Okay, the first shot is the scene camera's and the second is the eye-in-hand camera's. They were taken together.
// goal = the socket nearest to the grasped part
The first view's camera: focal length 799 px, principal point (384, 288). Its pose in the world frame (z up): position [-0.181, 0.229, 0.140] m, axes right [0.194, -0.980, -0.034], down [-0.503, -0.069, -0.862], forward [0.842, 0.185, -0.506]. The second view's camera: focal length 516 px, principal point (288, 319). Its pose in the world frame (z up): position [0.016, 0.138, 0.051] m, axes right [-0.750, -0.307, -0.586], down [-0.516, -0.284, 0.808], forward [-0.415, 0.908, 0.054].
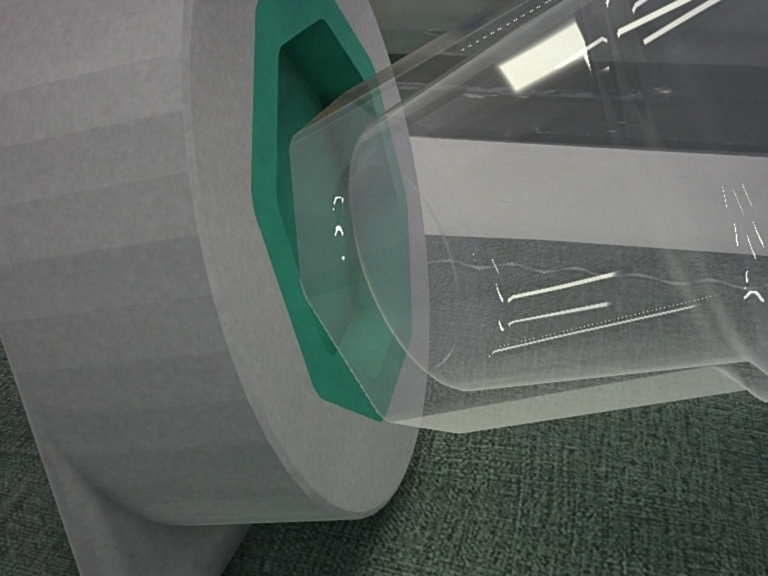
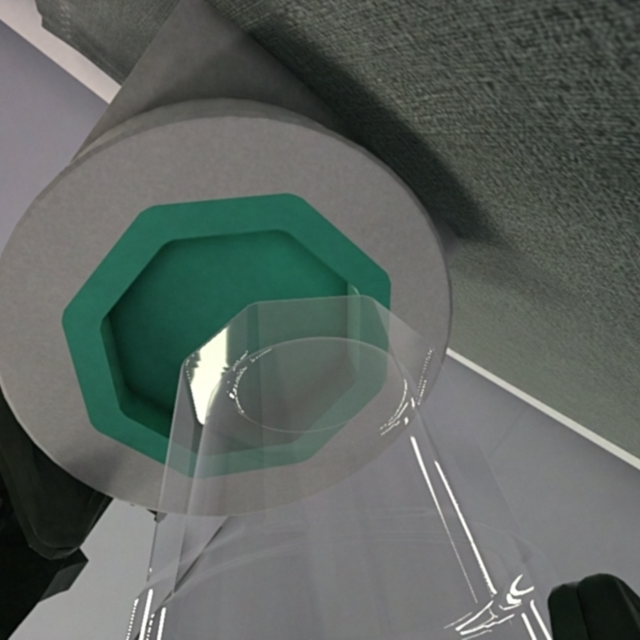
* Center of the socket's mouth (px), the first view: (350, 201)
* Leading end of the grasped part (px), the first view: (401, 263)
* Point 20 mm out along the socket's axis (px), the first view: (446, 185)
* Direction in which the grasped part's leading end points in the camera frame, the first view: [-0.82, 0.28, 0.50]
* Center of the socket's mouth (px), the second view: (238, 354)
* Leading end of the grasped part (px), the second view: (308, 385)
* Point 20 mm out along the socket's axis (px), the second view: (246, 396)
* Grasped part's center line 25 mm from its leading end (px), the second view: (320, 471)
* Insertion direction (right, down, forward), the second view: [-0.17, -0.45, 0.88]
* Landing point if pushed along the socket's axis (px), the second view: (299, 361)
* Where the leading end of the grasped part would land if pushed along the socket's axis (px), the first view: (341, 271)
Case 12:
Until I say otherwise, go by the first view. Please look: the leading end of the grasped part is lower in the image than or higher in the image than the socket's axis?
Lower
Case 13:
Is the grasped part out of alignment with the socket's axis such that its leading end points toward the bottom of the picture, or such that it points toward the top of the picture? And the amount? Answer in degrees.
11° down
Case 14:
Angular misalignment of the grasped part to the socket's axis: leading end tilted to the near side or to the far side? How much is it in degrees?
13° to the far side
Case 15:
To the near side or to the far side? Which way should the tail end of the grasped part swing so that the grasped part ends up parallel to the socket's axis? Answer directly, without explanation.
Far side
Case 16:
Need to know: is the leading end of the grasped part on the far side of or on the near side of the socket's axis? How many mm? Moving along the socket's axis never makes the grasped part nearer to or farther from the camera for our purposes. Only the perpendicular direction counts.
11.2 mm to the near side
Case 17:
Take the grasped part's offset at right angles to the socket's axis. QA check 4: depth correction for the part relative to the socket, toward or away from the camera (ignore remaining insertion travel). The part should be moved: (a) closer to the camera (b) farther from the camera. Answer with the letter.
b
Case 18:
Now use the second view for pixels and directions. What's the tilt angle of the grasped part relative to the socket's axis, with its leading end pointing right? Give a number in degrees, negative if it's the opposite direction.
8
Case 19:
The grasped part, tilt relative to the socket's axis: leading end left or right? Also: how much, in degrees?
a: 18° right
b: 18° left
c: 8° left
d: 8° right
d
